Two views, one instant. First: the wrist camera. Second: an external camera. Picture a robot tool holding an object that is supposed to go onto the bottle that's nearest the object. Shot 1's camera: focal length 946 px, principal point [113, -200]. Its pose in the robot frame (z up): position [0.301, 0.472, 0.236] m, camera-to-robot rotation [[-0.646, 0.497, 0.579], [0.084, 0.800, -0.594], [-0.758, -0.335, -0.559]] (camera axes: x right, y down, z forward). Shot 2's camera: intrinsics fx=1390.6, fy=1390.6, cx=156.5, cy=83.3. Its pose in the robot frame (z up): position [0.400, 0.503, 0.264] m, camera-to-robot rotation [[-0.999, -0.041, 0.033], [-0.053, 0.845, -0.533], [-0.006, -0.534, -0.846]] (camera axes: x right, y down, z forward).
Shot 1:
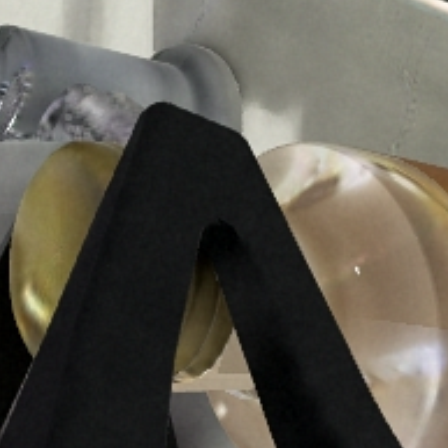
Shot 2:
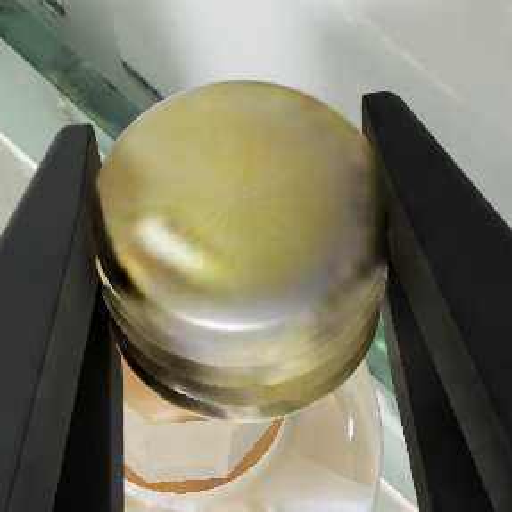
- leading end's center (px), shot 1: [175, 263]
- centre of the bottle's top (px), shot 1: [178, 298]
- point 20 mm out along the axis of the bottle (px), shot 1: [59, 292]
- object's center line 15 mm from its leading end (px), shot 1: [78, 255]
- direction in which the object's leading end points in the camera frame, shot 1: [0.81, 0.31, 0.50]
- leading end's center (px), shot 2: [242, 289]
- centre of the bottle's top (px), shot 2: [179, 337]
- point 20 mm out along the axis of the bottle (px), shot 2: [181, 248]
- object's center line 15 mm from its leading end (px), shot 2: [236, 214]
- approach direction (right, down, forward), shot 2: [0.01, 0.53, 0.85]
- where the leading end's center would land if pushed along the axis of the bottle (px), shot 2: [239, 312]
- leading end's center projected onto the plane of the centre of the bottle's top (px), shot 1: [205, 265]
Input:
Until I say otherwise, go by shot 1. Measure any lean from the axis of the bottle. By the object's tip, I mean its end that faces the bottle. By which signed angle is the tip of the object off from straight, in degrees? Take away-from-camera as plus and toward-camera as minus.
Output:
-4.6°
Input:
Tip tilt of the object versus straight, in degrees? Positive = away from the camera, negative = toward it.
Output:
-4.6°
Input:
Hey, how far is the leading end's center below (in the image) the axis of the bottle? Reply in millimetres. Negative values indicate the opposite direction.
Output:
-4.1
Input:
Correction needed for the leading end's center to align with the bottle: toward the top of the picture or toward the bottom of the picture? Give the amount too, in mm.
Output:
down, 4.1 mm
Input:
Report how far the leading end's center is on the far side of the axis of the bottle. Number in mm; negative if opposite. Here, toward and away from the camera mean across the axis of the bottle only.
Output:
-5.0
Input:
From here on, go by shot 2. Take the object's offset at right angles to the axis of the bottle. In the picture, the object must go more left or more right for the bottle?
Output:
More left
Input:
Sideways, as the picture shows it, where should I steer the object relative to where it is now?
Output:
Further left
